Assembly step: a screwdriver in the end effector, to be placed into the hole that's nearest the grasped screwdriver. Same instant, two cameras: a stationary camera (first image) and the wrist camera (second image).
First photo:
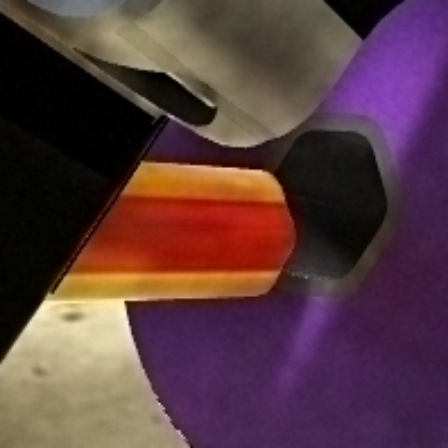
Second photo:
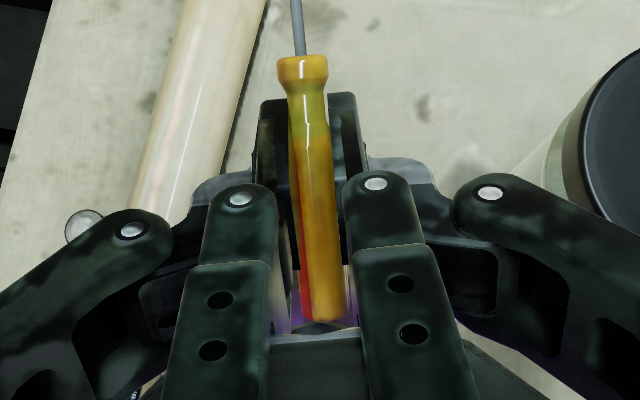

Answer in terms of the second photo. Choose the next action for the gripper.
Swing the screwdriver's back end 7° to the near side, pivoting on its leading end. Shift the screwdriver 3 mm left and 5 mm to the near side. Then push it straight in.
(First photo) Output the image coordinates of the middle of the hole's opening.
[322, 204]
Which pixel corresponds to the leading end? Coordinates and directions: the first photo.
[254, 231]
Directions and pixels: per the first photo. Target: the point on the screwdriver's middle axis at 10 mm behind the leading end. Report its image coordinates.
[169, 230]
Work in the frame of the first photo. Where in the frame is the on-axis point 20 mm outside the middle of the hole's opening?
[158, 166]
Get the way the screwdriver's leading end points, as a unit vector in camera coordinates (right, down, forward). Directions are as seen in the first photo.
[0.68, -0.05, 0.73]
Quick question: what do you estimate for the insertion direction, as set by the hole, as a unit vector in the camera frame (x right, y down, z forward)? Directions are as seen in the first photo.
[0.64, 0.07, 0.76]
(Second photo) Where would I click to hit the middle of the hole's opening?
[315, 338]
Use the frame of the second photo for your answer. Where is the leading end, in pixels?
[326, 314]
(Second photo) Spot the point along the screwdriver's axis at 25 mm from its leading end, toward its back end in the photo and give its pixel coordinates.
[316, 213]
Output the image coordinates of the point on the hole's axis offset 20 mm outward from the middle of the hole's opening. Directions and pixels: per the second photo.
[308, 261]
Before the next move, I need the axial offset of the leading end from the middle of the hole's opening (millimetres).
4
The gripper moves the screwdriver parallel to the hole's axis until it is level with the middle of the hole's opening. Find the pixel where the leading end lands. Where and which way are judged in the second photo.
[327, 327]
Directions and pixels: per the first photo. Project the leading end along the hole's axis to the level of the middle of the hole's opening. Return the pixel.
[280, 236]
